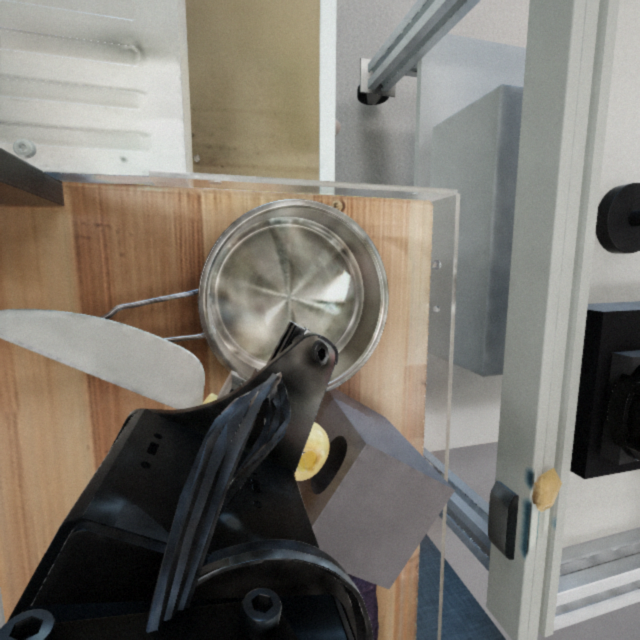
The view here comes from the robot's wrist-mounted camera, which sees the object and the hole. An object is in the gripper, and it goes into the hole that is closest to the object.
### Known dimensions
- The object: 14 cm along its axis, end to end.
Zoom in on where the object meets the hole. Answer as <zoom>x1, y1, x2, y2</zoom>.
<zoom>140, 290, 410, 560</zoom>
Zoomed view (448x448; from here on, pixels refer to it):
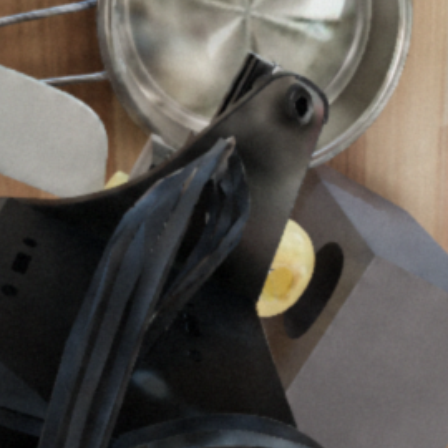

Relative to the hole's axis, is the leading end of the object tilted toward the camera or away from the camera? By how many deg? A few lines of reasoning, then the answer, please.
If it were straight, the object would be seen about 61° from end-on
It's seen about 68° from end-on
Its rear end leans 68 - 61 = 7° away from the camera, so its leading end points toward the camera
So: 7° toward

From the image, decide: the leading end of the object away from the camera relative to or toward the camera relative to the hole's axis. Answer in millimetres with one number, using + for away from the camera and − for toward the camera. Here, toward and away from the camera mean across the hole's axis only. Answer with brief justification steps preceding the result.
Leading end at [305, 282], hole at [312, 289]
Gap along the axis ≈ 3.0 mm
Pushed straight in, it lands at [314, 287]
Its miss has a component of 0.8 px toward the camera
Scale that way ≈ 1.85 px/mm
Offset = 0.8 / 1.85 = 0.4 mm
So: -0.4
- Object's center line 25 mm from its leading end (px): [223, 243]
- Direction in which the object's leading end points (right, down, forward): [0.85, 0.49, 0.21]
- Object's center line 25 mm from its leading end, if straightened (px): [226, 244]
